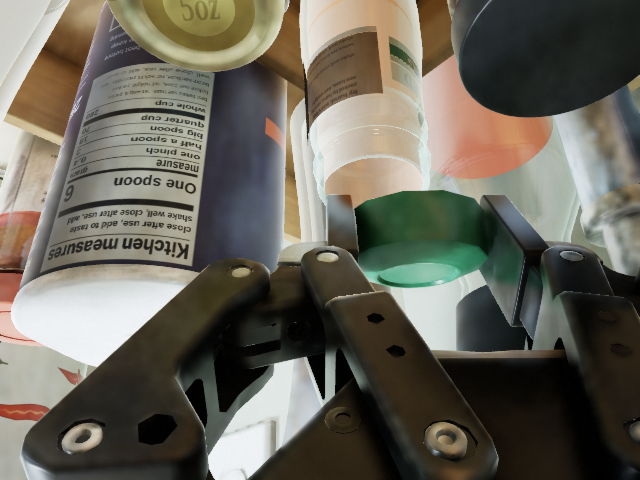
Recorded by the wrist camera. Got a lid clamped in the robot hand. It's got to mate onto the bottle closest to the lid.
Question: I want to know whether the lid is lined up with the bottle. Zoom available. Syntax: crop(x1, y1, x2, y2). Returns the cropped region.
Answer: crop(290, 80, 590, 380)
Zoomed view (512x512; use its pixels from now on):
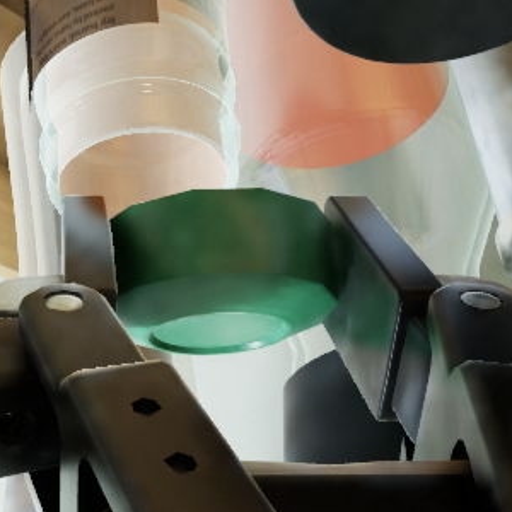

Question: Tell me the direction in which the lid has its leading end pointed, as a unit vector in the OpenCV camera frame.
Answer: [-0.02, -0.93, 0.36]

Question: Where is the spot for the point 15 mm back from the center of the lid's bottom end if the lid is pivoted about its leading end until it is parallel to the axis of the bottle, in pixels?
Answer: [218, 314]

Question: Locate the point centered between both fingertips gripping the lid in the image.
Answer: [208, 246]

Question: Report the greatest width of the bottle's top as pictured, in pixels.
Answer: 192 px

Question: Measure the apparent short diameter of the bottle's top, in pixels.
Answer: 112 px

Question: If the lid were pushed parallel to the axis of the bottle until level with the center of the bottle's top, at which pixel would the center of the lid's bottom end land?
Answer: [202, 180]

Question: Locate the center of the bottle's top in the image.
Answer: [142, 187]

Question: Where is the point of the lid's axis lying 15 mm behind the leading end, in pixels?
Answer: [216, 320]

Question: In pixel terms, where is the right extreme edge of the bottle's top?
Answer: [240, 176]

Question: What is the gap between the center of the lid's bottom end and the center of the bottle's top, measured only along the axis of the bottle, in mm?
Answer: 12.5 mm

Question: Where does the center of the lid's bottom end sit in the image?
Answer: [209, 238]

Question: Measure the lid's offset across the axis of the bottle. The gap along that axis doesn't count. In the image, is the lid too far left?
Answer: No

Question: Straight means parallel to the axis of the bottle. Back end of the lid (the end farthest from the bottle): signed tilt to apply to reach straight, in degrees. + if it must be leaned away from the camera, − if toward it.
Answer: -9.6°

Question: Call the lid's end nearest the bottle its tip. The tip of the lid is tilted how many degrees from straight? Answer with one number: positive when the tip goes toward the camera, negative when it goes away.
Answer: +9.6°

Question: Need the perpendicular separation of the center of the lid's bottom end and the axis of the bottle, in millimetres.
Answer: 10.8 mm
